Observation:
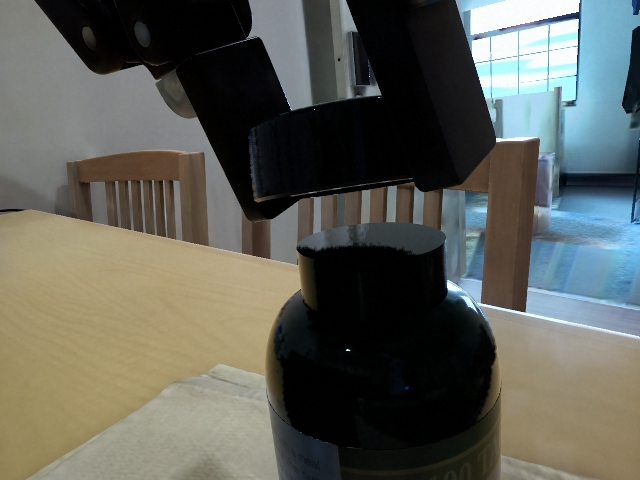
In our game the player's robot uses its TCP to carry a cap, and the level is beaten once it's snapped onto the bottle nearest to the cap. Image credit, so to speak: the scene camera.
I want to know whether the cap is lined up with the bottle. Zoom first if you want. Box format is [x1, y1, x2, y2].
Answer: [210, 30, 510, 330]
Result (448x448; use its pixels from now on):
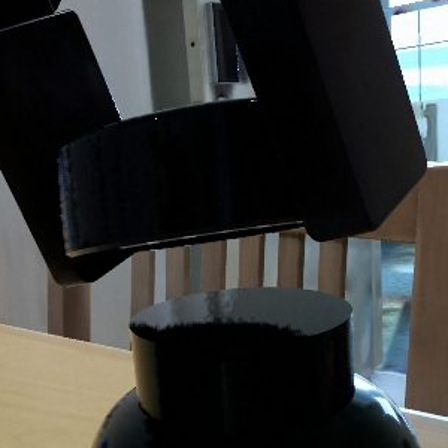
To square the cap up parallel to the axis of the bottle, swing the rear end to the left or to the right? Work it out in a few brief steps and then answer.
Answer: Leading end at (211, 238)
10 mm back along its center line: (201, 165)
If it were straight, that would be at (205, 164)
The difference has a component of 4.2 px to the left
At about 7.44 px/mm, that's 4.2 / 7.44 = 0.6 mm
Its rear end leans asin(0.6 / 10) = 3° that way, so its leading end points to the right
=> Right
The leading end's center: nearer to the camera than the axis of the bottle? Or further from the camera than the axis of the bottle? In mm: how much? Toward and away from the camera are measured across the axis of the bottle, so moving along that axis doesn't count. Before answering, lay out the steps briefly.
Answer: Leading end at (211, 238), bottle at (238, 312)
Gap along the axis ≈ 10.3 mm
Pushed straight on, it lands at (217, 311)
Its miss has a component of 3.2 px further from the camera
Scale that way ≈ 1.84 px/mm
Offset = 3.2 / 1.84 = 1.7 mm
=> Further, 1.7 mm
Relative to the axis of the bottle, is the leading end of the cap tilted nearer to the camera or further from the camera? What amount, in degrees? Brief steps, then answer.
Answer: If it were straight, the cap would be seen about 81° from end-on
It's seen about 92° from end-on
Its rear end leans 92 - 81 = 11° further from the camera, so its leading end points nearer to the camera
=> Nearer, 11°
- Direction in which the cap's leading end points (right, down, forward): [0.14, 0.99, 0.07]
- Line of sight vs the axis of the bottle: 75°
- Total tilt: 11°
